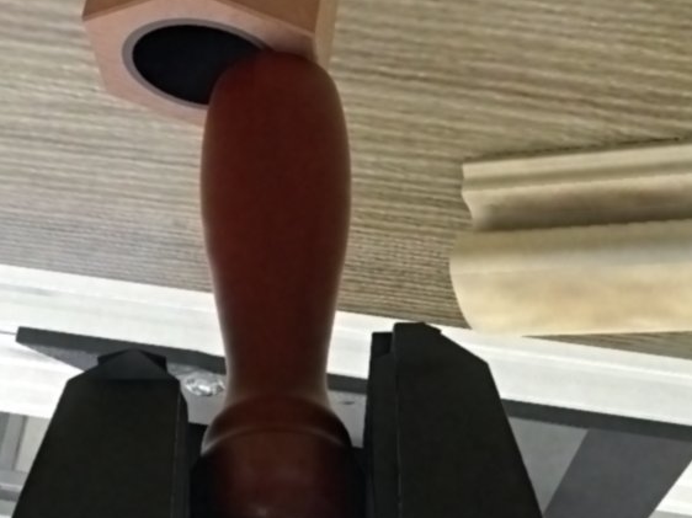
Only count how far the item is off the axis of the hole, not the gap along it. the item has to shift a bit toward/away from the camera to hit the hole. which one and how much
away, 1 mm
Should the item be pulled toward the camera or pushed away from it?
pushed
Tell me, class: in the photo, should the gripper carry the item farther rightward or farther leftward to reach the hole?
It should carry it farther leftward.
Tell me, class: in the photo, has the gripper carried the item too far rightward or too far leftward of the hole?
It has carried it too far rightward.
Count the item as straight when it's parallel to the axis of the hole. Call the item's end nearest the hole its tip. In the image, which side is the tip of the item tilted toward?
Left
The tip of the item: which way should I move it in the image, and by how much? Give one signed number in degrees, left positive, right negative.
-6°
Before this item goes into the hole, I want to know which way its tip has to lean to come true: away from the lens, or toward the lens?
Toward the lens
